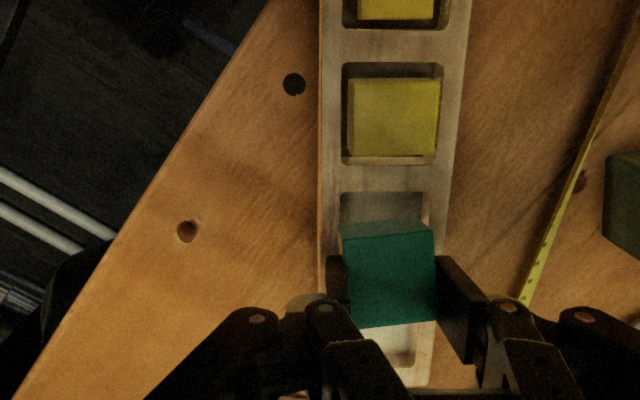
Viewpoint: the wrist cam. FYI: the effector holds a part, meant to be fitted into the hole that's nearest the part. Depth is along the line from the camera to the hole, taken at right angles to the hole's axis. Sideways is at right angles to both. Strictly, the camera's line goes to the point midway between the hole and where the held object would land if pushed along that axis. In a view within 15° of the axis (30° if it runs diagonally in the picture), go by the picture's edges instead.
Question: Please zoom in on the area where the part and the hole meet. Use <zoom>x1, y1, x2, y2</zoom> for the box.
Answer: <zoom>260, 150, 450, 340</zoom>
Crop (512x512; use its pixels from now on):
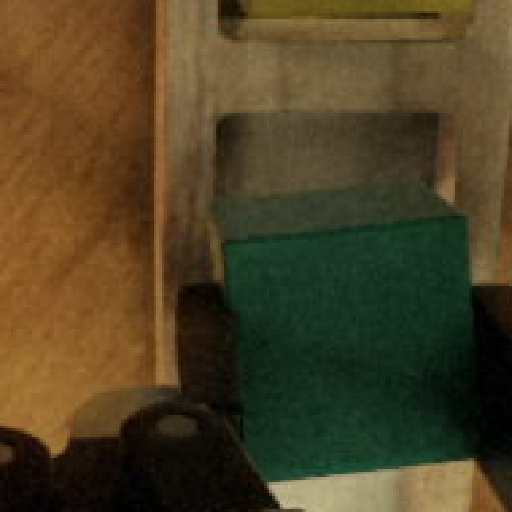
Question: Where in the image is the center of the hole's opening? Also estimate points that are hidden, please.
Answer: (332, 230)
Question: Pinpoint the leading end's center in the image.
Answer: (323, 298)
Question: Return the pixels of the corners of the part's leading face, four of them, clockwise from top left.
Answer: (205, 200), (421, 176), (436, 392), (227, 417)
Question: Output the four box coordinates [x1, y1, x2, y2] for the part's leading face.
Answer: [205, 176, 436, 417]
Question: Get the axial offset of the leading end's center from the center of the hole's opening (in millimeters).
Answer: 11.2 mm
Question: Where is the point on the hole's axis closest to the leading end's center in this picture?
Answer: (345, 263)
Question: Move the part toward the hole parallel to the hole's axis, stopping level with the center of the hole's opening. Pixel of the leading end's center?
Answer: (311, 264)
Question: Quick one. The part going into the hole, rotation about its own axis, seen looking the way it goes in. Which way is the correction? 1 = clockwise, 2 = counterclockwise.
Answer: 1
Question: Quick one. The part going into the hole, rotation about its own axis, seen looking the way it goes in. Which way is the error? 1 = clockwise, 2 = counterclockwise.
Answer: 2
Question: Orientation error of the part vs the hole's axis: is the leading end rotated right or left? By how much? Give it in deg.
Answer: left, 4°
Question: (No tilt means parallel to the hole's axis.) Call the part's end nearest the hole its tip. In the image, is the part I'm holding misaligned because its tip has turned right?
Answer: No
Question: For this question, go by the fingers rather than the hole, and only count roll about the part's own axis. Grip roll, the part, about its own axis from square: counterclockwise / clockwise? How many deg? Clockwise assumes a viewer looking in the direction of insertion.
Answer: counterclockwise, 7°
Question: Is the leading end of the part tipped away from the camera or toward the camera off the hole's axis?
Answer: away
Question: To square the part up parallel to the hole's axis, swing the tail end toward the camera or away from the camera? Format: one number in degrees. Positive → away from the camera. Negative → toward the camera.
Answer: 10
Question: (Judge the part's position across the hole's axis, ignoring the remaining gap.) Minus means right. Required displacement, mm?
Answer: -4.9 mm
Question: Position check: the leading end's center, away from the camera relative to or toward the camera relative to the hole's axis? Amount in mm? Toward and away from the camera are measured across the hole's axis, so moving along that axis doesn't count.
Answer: away, 4.4 mm
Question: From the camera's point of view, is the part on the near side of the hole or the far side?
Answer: The far side.
